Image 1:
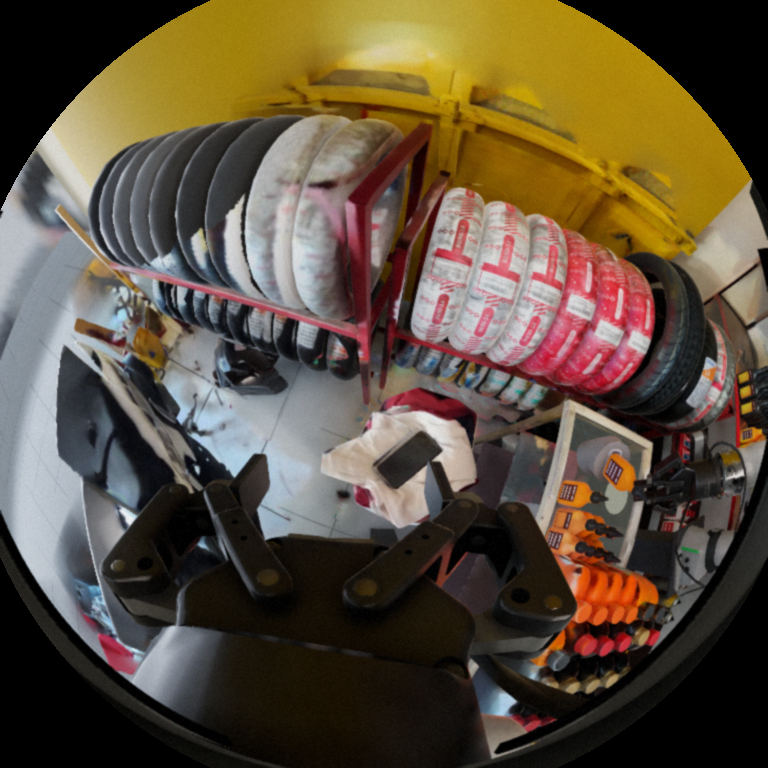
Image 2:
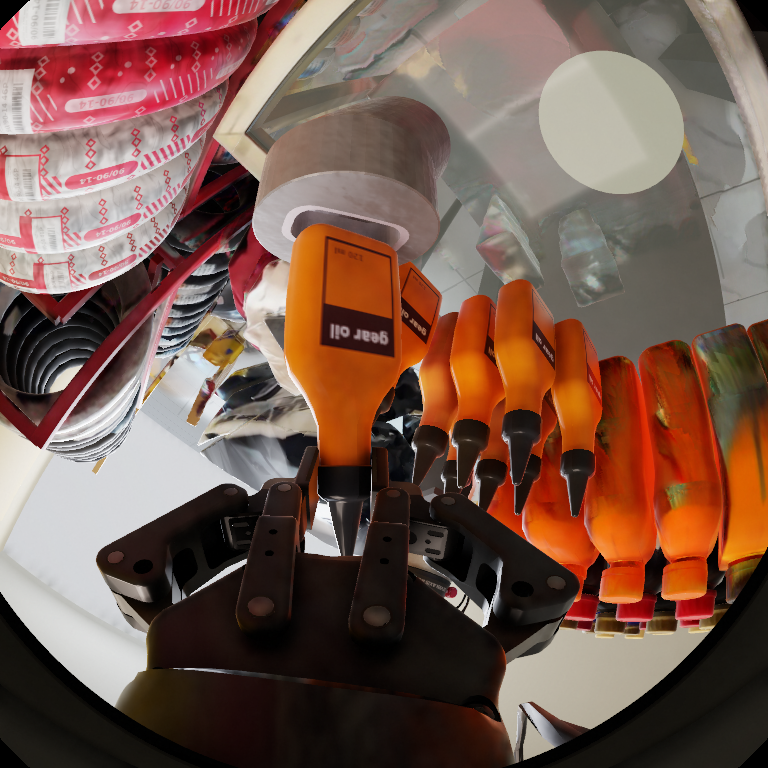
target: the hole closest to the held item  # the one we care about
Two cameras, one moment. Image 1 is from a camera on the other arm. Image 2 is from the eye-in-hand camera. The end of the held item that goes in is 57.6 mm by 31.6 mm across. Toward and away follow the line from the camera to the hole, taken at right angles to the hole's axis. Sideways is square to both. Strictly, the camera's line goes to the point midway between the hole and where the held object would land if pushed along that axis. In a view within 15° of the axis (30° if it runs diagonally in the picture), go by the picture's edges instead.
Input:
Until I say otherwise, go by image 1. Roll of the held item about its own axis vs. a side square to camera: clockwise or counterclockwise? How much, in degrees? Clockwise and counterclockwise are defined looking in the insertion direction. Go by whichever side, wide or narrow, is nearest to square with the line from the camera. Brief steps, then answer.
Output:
Across its leading end, its midline runs from (606, 475) to (615, 453)
Square to the camera, that would run from (603, 473) to (618, 455)
So it's rolled about 24° counterclockwise
=> counterclockwise, 24 degrees
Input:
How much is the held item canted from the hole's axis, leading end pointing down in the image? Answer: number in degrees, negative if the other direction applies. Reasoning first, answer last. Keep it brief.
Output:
Leading end at (610, 464)
50 mm back along its center line: (621, 474)
If it were straight, that would be at (619, 475)
The difference has a component of 1.4 px up in the image
At about 0.47 px/mm, that's 1.4 / 0.47 = 3.0 mm
Its back end leans asin(3.0 / 50) = 3° that way, so its leading end points down in the image
=> +3
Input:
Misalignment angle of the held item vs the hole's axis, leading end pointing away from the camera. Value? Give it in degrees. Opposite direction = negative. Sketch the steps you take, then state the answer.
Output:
If it were straight, the held item would be seen about 39° from end-on
It's seen about 42° from end-on
Its back end leans 42 - 39 = 3° farther from the camera, so its leading end points closer to the camera
=> -3
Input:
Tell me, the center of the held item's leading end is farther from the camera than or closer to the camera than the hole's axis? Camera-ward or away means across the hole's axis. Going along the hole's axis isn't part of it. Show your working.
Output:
Image 1: leading end at (610, 464), hole at (612, 463)
Image 2: leading end at (346, 245), hole at (345, 233)
Let g be the gap along the axis, d the offset away from image 1's camera, and s the offset downward in image 1
s ≈ 5.4 mm
In image 1 it looks 0.0 mm out along the axis: 0.63 g + 0.78 d = 0.0
In image 2 it looks 7.0 mm out along the axis: 0.84 g - 0.32 d + 0.43 s = 7.0
Solving: g = 4.3 mm, d = -3.4 mm
=> closer
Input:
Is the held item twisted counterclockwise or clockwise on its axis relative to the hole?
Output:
clockwise
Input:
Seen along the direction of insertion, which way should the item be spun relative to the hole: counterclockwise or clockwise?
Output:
It should be spun counterclockwise.
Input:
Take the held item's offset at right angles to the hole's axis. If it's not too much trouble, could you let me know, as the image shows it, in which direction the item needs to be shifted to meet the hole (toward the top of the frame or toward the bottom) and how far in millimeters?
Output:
Toward the top of the frame, 5.4 mm
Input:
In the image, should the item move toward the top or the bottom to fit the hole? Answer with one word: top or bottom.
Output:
top
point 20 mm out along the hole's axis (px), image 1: (616, 466)
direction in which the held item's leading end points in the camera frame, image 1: [0.20, -0.19, 0.96]
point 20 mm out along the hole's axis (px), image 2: (344, 265)
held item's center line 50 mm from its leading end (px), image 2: (344, 329)
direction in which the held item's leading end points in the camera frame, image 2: [-0.02, -0.97, 0.23]
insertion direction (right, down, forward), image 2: [0.00, -0.99, 0.15]
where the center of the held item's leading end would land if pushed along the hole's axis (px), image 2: (346, 239)
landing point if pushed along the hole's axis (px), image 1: (610, 463)
